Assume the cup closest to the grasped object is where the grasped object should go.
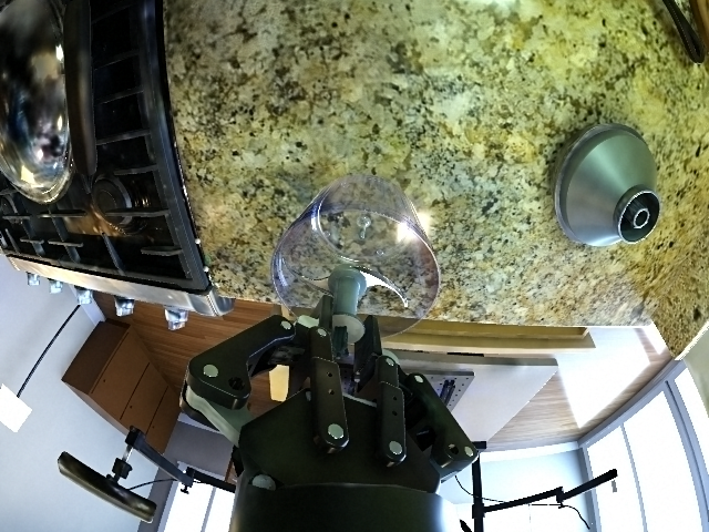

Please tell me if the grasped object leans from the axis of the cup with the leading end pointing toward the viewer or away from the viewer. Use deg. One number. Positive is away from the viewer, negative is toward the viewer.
6
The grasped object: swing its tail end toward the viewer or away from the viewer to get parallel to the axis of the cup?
away
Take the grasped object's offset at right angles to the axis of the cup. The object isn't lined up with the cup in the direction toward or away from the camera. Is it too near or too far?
Too near
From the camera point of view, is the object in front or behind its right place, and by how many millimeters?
In front, 9 mm
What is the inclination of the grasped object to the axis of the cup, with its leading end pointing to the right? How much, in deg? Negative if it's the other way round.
-3
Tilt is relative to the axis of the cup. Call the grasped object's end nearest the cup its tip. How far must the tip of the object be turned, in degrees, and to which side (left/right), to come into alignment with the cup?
3 degrees, right
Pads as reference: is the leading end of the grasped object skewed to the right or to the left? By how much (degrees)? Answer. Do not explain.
left, 1°
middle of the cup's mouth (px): (353, 285)
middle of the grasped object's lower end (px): (348, 277)
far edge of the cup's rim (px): (344, 336)
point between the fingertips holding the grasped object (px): (343, 317)
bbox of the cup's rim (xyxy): [273, 210, 437, 337]
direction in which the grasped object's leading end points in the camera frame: [0.04, -0.54, 0.84]
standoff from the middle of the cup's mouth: 2 mm
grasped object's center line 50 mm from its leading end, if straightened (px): (338, 327)
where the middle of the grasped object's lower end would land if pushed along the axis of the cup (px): (348, 275)
